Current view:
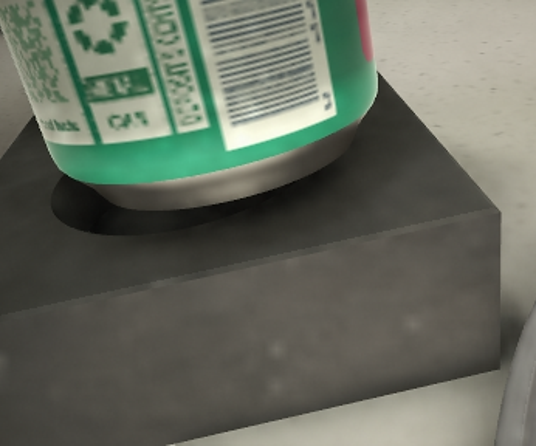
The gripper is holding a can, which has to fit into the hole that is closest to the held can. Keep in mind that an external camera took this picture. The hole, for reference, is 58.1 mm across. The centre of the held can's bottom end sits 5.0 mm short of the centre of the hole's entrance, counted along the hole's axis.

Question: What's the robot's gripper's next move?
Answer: Swing the can's top 7.2 degrees closer to the camera, pivoting on its lower end. Move the can 7 mm left and 17 mm farther from the camera. Then guide it straight in.

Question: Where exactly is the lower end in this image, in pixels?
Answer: (230, 158)

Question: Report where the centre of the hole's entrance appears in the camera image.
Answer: (190, 158)

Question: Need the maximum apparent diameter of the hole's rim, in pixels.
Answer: 284 px

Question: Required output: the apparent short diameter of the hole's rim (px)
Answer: 110 px

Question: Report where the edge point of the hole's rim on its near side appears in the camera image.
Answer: (204, 223)

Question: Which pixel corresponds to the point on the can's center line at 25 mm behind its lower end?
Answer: (193, 18)

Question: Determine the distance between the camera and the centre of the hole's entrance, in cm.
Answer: 12.6 cm

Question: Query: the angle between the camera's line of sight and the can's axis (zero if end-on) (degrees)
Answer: 73.8 degrees

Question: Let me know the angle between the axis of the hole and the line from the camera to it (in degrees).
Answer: 67.5 degrees

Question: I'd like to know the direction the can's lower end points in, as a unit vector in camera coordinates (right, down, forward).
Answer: [0.19, 0.89, 0.41]

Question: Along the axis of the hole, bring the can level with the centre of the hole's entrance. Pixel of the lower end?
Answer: (236, 182)

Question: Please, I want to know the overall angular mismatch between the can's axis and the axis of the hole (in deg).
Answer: 7.2 degrees
